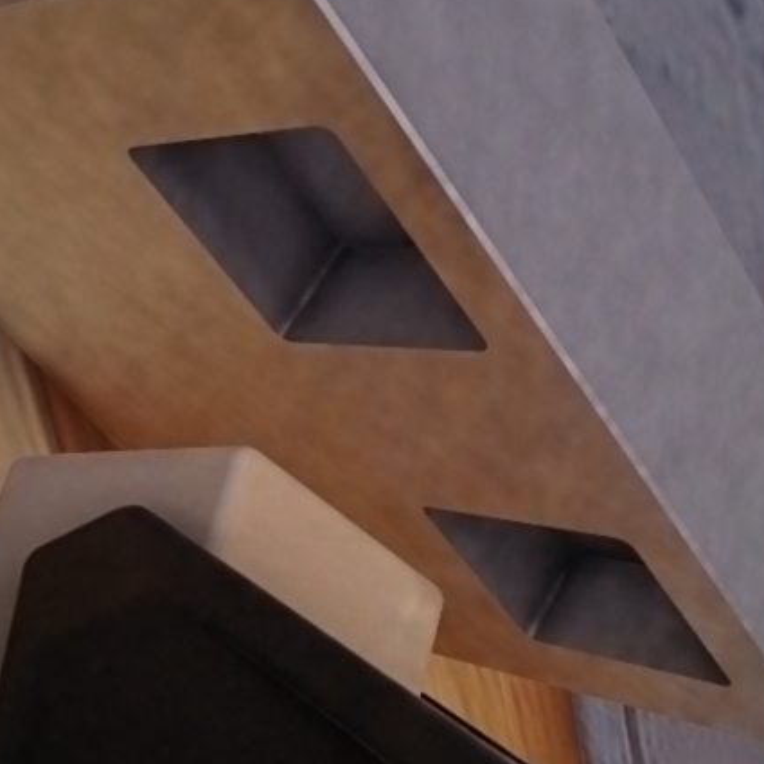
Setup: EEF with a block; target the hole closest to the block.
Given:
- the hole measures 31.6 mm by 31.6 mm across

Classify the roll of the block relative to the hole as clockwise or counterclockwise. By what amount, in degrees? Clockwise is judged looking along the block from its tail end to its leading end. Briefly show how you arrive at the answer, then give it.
Across its leading end, its midline runs from (121, 444) to (323, 586)
Matched to the hole, that would run from (116, 444) to (328, 586)
So it's rolled about 2° clockwise
Final answer: clockwise, 2°
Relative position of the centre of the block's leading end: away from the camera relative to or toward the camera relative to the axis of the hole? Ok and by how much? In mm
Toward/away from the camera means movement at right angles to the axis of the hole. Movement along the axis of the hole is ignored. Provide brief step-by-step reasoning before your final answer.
Leading end at (229, 520), hole at (302, 247)
Gap along the axis ≈ 31.3 mm
Pushed straight in, it lands at (392, 267)
Its miss has a component of 32.1 px toward the camera
Scale that way ≈ 4.83 px/mm
Offset = 32.1 / 4.83 = 6.6 mm
Final answer: toward, 6.6 mm
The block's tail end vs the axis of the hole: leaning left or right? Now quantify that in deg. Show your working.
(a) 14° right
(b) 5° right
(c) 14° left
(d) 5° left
Leading end at (229, 520)
10 mm back along its center line: (197, 622)
If it were straight, that would be at (171, 610)
The difference has a component of 28.4 px right
At about 11.29 px/mm, that's 28.4 / 11.29 = 2.5 mm
Its tail end leans asin(2.5 / 10) = 14° that way, so its leading end points left
Final answer: a
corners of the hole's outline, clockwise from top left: (122, 148), (329, 124), (494, 352), (282, 341)
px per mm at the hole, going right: 9.6
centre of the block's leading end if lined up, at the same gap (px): (140, 486)
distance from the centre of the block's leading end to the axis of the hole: 10.9 mm
